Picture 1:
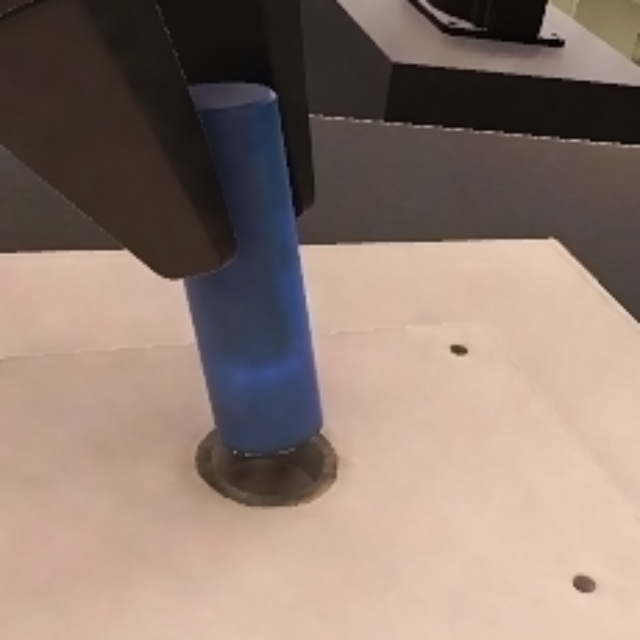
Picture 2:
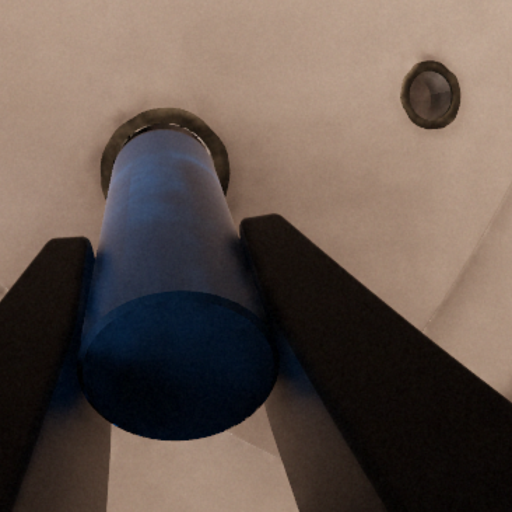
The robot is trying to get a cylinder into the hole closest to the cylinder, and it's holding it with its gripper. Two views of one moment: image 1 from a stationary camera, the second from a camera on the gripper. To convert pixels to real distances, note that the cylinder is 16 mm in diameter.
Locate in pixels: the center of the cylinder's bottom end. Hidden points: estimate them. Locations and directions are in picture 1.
(271, 428)

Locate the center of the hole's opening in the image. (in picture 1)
(269, 458)

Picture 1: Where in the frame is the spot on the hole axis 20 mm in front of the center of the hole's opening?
(280, 353)

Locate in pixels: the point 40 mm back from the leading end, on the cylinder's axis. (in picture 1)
(223, 167)

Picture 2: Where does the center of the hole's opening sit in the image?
(163, 174)

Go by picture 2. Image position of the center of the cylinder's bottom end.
(163, 177)

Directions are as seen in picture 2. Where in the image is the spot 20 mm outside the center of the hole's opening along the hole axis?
(162, 183)

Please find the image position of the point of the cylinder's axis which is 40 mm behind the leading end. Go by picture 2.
(174, 318)

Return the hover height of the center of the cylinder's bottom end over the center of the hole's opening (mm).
6.0 mm

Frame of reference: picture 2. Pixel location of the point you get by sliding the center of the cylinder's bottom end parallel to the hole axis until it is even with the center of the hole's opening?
(163, 174)

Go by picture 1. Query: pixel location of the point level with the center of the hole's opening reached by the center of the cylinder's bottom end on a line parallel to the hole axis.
(268, 458)

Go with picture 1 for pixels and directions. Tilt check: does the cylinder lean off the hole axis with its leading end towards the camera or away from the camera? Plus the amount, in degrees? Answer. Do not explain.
towards, 7°

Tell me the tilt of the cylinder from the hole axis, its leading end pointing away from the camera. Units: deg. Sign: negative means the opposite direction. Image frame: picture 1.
-7

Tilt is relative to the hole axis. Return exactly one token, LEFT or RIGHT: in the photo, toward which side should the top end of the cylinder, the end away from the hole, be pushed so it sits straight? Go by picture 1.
RIGHT

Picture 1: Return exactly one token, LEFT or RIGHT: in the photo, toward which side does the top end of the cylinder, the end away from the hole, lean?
LEFT
